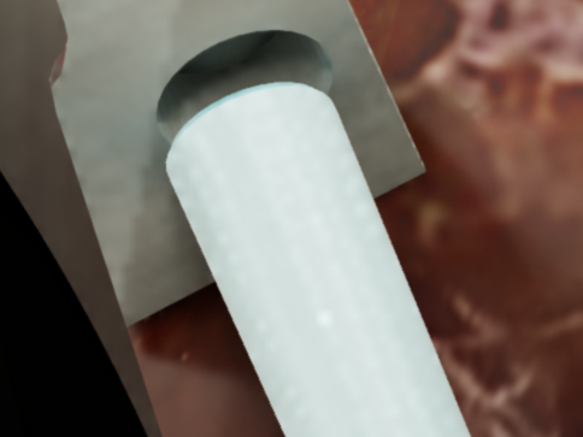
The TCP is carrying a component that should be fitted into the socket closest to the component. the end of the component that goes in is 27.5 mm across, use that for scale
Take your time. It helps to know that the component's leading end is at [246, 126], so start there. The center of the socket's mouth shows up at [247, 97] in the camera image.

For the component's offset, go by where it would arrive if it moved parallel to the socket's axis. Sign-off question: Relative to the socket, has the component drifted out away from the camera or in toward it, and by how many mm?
Out away from the camera, 2.5 mm
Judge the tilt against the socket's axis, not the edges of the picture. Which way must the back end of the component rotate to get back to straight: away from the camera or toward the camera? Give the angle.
Toward the camera, 6.0°
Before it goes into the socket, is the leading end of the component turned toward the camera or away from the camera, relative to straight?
toward
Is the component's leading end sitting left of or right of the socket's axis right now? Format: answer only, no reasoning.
Left
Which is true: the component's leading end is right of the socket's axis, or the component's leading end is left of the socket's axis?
Left
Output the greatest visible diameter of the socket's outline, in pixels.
185
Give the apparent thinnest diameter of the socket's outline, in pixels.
113
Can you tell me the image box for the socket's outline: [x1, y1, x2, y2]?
[157, 30, 332, 156]
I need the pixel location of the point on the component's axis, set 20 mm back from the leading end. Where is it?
[293, 235]
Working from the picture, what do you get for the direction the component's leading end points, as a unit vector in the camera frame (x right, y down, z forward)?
[-0.40, -0.81, 0.42]
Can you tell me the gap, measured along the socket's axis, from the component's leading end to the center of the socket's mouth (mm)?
3.2
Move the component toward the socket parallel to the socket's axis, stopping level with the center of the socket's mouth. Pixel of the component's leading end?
[240, 111]
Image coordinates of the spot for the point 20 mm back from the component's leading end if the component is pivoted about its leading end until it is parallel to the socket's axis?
[290, 229]
